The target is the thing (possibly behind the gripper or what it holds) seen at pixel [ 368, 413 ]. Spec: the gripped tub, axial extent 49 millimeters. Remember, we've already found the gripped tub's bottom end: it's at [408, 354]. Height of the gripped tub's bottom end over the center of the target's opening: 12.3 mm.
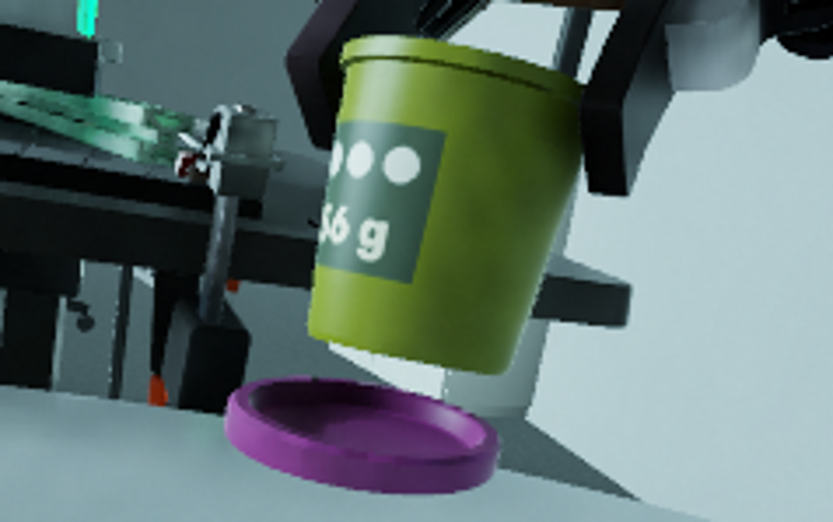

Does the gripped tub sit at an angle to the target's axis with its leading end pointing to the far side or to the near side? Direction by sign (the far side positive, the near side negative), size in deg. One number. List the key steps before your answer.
If it were straight, the gripped tub would be seen about 79° from end-on
It's seen about 87° from end-on
Its upper end leans 87 - 79 = 8° to the far side, so its leading end points to the near side
Answer: -8
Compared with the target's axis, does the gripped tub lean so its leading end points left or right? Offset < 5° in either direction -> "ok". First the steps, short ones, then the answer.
Leading end at [408, 354]
30 mm back along its center line: [442, 188]
If it were straight, that would be at [438, 186]
The difference has a component of 4.8 px right
At about 5.73 px/mm, that's 4.8 / 5.73 = 0.8 mm
Its upper end leans asin(0.8 / 30) = 2° that way, so its leading end points left
Answer: ok
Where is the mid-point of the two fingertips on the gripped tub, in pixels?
[448, 145]
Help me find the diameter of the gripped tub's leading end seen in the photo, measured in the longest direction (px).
207
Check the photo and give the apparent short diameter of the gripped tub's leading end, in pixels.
13
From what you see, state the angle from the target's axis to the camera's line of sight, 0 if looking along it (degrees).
75
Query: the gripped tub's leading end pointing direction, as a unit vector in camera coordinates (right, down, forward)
[-0.20, 0.98, 0.08]
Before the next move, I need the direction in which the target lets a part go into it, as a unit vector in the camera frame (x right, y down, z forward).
[-0.18, 0.96, 0.21]
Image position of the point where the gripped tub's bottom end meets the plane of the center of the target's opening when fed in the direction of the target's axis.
[396, 419]
